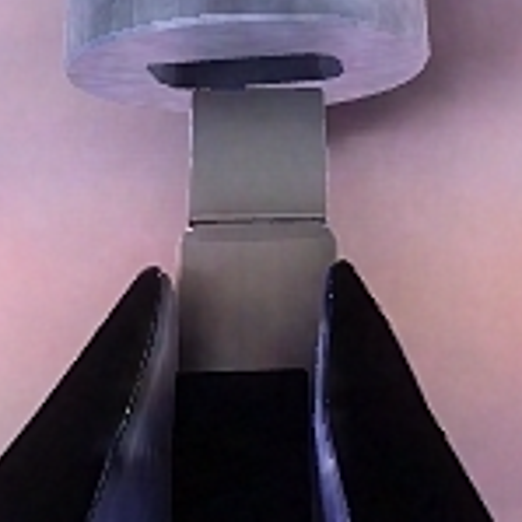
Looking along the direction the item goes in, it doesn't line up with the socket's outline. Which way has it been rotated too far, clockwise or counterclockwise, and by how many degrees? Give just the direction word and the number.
clockwise 8

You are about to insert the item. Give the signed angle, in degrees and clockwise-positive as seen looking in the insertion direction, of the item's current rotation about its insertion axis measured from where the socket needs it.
+8°

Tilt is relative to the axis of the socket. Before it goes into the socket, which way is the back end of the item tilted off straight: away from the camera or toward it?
The back end is tilted 8° toward the camera.

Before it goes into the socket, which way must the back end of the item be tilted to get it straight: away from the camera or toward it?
The back end must be tilted 8° away from the camera.

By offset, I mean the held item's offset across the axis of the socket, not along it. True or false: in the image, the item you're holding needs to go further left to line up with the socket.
True

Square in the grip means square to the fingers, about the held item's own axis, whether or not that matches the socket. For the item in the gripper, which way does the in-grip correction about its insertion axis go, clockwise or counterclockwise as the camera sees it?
counterclockwise

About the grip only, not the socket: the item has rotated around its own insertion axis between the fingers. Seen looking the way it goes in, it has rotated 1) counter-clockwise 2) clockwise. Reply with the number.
2

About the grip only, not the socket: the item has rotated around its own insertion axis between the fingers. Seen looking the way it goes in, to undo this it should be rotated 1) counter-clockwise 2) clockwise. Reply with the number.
1
